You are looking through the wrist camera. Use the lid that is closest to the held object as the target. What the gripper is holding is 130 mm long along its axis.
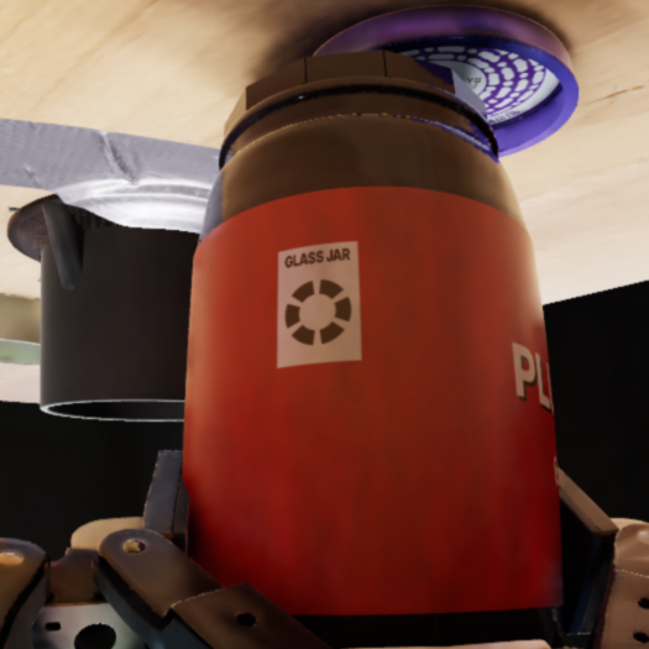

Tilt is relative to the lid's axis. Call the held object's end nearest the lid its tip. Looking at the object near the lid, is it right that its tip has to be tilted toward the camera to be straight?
Yes

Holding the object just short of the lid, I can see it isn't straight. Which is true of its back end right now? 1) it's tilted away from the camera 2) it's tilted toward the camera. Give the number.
2

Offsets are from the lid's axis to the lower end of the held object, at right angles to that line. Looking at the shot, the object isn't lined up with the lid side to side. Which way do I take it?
Right

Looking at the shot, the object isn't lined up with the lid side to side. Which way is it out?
Left

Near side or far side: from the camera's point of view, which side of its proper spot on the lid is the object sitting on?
Near side

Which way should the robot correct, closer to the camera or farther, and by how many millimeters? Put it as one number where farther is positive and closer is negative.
+6.2 mm

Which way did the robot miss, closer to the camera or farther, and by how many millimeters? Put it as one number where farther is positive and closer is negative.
-6.2 mm
